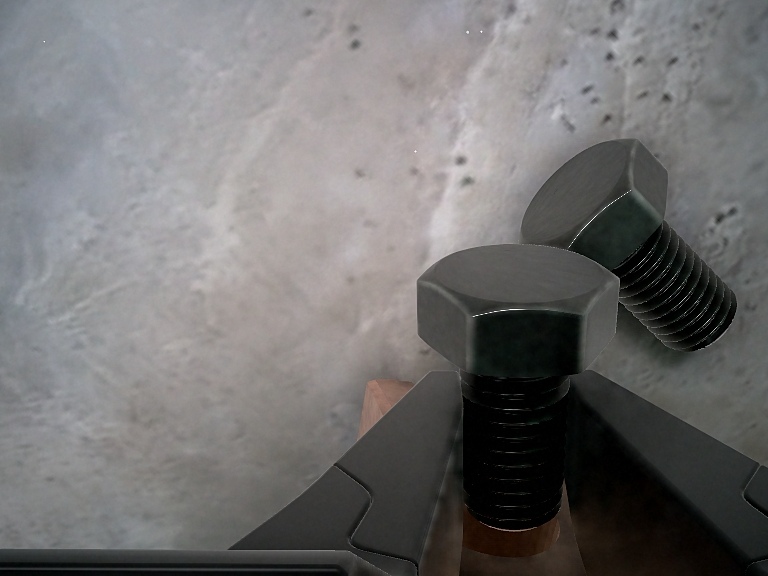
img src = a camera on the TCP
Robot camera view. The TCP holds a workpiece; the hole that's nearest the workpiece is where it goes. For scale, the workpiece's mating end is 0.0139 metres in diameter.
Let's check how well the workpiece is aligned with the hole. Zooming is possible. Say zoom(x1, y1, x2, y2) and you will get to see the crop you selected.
zoom(280, 166, 690, 576)
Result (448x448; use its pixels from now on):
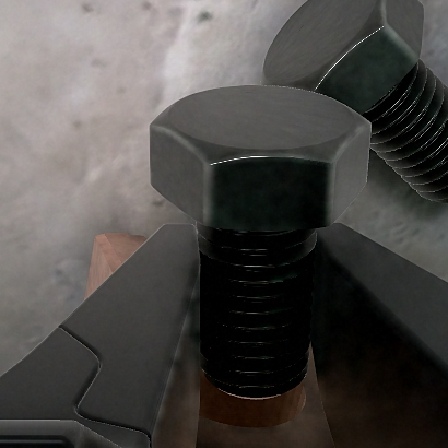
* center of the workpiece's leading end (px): (253, 368)
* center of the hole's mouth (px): (228, 377)
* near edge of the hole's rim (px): (216, 421)
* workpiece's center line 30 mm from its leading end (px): (261, 146)
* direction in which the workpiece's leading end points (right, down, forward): [0.03, 0.93, 0.37]
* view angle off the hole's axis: 58°
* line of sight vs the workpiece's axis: 53°
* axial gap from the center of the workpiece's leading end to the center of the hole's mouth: 1.9 mm
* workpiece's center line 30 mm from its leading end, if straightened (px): (308, 144)
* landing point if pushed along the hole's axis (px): (250, 382)
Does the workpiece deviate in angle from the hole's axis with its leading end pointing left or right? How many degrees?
right, 10°
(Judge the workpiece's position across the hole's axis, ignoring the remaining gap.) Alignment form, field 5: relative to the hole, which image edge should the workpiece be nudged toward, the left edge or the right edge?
Left edge
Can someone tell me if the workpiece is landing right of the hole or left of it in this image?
It's landing right of it.
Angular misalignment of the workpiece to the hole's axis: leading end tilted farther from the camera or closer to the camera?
farther
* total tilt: 11°
